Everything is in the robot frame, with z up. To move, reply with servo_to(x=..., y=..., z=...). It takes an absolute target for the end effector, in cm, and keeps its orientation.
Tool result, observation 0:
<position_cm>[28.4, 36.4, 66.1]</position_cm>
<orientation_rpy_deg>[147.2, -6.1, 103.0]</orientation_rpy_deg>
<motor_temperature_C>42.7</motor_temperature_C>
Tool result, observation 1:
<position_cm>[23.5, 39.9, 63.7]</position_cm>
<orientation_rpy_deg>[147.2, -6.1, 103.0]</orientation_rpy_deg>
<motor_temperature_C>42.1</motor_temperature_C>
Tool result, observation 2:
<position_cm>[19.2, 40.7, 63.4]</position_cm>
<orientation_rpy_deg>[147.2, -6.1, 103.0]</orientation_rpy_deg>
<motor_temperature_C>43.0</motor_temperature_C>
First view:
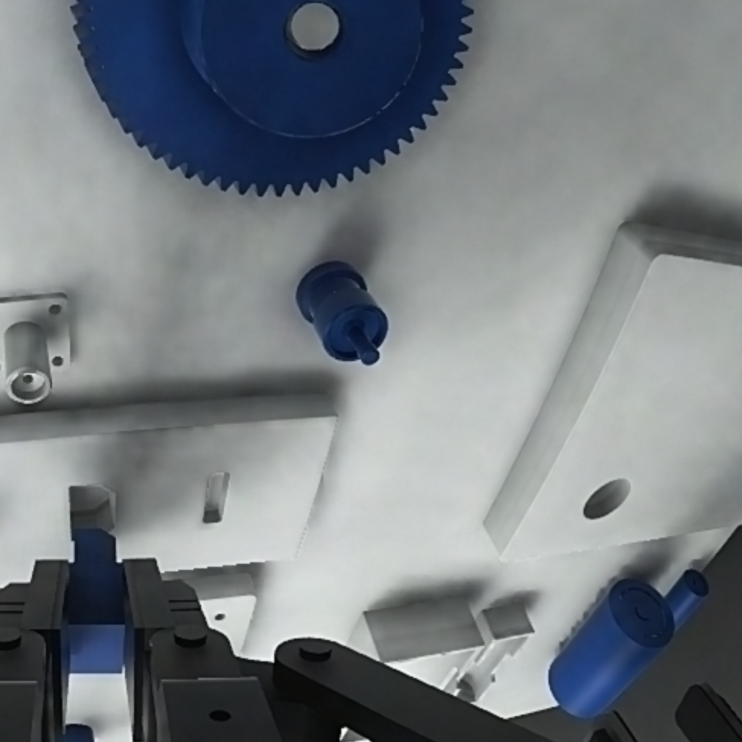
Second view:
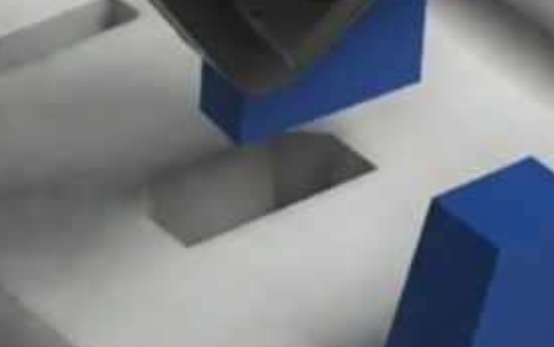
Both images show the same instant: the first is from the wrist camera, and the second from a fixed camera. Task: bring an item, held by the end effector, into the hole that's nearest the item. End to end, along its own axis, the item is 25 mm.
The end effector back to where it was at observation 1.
servo_to(x=23.5, y=39.9, z=63.7)
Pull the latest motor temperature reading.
43.0 C
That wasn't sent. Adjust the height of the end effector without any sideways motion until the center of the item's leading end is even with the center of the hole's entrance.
servo_to(x=19.2, y=40.7, z=62.7)
